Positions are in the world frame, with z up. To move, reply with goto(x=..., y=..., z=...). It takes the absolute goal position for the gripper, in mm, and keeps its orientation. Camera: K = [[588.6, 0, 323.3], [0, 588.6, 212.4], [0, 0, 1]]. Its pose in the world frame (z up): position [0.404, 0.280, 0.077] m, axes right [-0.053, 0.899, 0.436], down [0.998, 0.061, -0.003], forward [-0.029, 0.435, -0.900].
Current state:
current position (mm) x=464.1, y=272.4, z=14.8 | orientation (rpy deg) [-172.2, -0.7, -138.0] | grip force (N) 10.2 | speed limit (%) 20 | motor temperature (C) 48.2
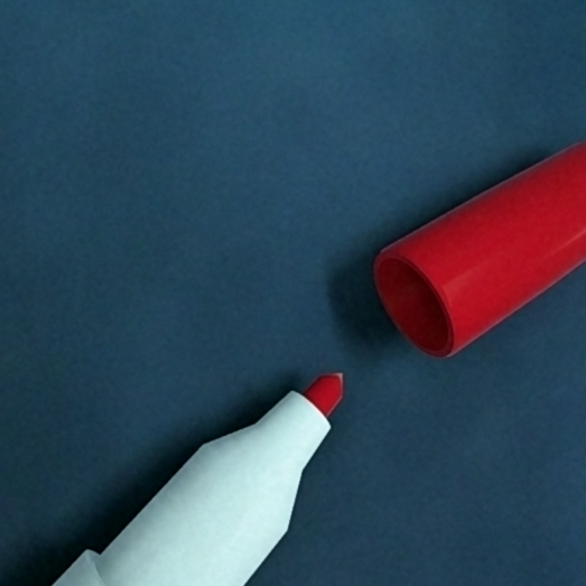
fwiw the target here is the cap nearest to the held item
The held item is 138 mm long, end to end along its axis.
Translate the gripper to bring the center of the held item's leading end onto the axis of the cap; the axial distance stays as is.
goto(x=460.6, y=270.5, z=17.1)
